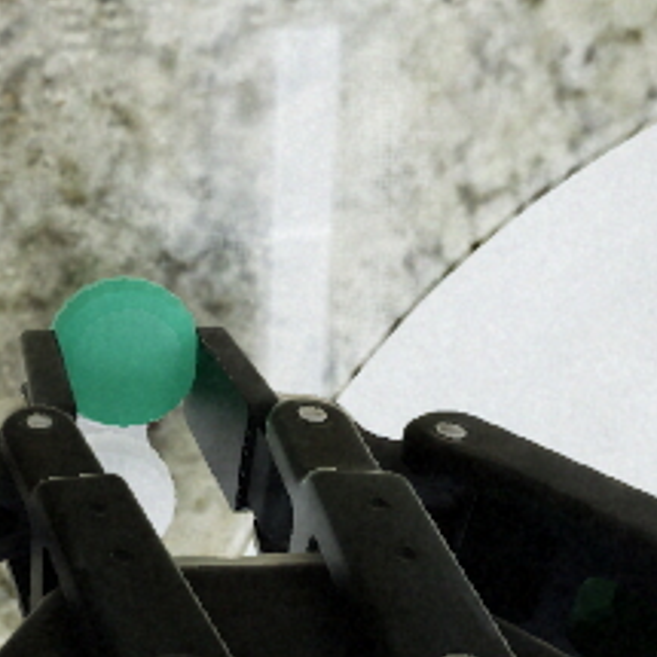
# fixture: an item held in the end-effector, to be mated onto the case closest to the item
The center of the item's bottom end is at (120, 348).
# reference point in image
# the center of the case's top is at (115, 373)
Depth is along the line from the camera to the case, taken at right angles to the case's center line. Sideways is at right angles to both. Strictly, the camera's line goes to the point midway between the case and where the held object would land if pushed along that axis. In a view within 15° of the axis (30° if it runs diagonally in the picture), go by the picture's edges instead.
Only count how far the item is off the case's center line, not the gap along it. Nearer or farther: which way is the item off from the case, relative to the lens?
Nearer

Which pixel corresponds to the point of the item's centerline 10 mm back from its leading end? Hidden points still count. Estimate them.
(126, 361)

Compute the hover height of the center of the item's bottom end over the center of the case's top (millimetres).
6.9 mm

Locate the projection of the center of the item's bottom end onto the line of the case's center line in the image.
(119, 383)

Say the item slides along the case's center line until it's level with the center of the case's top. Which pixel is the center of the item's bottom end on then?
(116, 340)
